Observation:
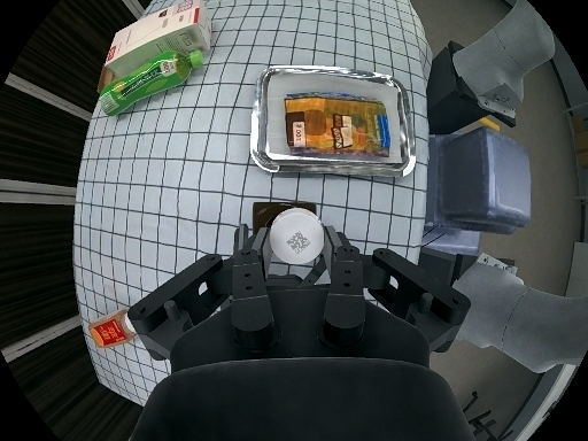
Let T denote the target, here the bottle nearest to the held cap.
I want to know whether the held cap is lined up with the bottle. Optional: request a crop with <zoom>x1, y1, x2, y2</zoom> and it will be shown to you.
<zoom>240, 180, 370, 310</zoom>
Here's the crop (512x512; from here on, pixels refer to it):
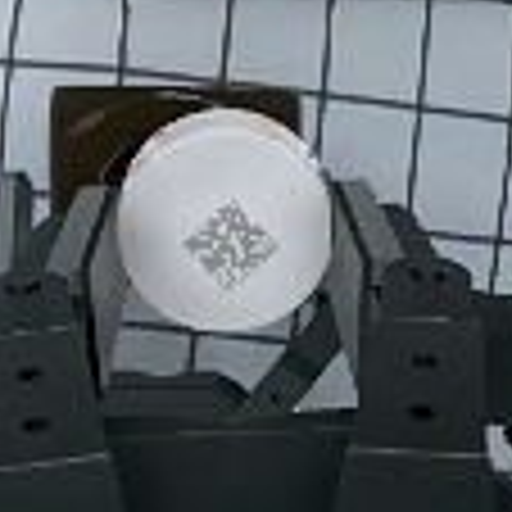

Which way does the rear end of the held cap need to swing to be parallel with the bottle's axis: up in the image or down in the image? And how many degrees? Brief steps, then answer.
Leading end at x=224, y=212
10 mm back along its center line: x=224, y=230
If it were straight, that would be at x=226, y=216
The difference has a component of 13.3 px down in the image
At about 5.74 px/mm, that's 13.3 / 5.74 = 2.3 mm
Its rear end leans asin(2.3 / 10) = 13° that way, so its leading end points up in the image
=> 13° up
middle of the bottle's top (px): x=169, y=209
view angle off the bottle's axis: 5°
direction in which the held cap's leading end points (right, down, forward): [0.01, -0.26, 0.97]
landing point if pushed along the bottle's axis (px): x=223, y=207
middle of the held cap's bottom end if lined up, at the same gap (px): x=167, y=213
